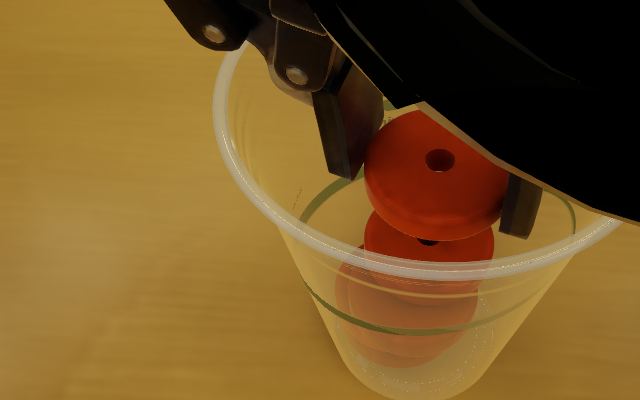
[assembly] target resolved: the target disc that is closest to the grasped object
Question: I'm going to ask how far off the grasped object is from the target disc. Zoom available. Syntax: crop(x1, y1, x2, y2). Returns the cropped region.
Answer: crop(320, 100, 590, 370)
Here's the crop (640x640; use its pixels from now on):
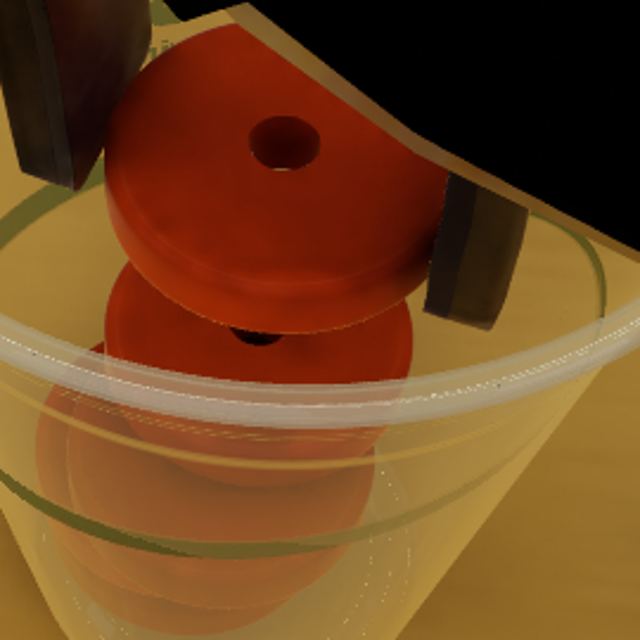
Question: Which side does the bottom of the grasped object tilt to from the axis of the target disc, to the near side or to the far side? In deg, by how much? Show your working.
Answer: Bottom at (279, 195)
10 mm back along its center line: (285, 137)
If it were straight, that would be at (286, 136)
The difference has a component of 1.0 px to the near side
At about 7.23 px/mm, that's 1.0 / 7.23 = 0.1 mm
Its upper end leans asin(0.1 / 10) = 1° that way, so its bottom points to the far side
=> Far side, 1 deg
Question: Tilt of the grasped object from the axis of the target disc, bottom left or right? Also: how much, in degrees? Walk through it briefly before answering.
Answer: Bottom at (279, 195)
10 mm back along its center line: (285, 137)
If it were straight, that would be at (286, 136)
The difference has a component of 0.8 px left
At about 9.65 px/mm, that's 0.8 / 9.65 = 0.1 mm
Its upper end leans asin(0.1 / 10) = 1° that way, so its bottom points right
=> Right, 1 deg
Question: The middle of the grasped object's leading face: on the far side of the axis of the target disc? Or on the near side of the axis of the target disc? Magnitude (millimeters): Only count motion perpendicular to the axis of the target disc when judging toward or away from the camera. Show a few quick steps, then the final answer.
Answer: Bottom at (279, 195), target disc at (258, 319)
Gap along the axis ≈ 28.4 mm
Pushed straight on, it lands at (262, 342)
Its miss has a component of 21.7 px to the near side
Scale that way ≈ 6.72 px/mm
Offset = 21.7 / 6.72 = 3.2 mm
=> Near side, 3.2 mm
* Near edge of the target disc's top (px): (243, 450)
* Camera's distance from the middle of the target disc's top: 22.2 cm
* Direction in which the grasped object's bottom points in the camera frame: [0.06, 0.60, 0.80]
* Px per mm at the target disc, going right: 8.2
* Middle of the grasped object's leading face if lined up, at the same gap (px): (274, 172)
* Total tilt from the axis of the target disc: 1 deg
